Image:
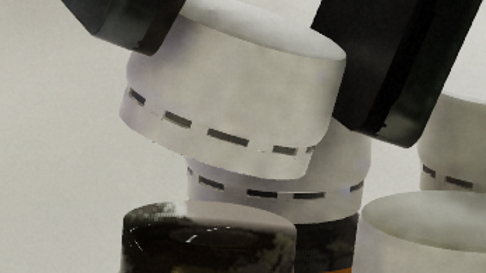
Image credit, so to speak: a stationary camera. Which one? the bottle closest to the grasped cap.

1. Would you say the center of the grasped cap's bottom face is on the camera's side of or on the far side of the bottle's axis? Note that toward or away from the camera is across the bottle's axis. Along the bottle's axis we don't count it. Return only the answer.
Far side
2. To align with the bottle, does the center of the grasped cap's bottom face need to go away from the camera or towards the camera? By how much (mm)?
2.3 mm towards
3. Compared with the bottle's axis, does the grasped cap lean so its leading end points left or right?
Left
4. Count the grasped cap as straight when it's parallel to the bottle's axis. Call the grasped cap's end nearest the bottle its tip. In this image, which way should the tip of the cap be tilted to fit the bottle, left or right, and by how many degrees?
Right, 14 degrees
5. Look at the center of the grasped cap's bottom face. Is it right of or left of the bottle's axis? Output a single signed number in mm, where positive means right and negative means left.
-0.4
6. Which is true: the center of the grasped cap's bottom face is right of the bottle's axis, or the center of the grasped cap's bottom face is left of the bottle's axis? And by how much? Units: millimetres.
0.4 mm left
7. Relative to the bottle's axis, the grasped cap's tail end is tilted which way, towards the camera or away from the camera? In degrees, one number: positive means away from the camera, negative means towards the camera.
+1
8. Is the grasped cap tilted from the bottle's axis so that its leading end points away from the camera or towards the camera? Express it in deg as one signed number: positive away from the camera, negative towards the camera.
-1
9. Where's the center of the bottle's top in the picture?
(209, 224)
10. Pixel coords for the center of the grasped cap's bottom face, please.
(211, 142)
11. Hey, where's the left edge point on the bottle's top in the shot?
(122, 218)
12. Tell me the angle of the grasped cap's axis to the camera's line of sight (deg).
77
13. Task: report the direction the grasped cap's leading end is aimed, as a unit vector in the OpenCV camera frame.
[-0.31, 0.94, 0.15]
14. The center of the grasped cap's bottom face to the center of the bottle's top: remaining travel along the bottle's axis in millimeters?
8.3 mm
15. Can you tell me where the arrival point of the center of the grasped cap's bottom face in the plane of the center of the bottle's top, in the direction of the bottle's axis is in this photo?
(206, 218)
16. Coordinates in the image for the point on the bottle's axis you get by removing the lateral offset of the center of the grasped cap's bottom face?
(215, 148)
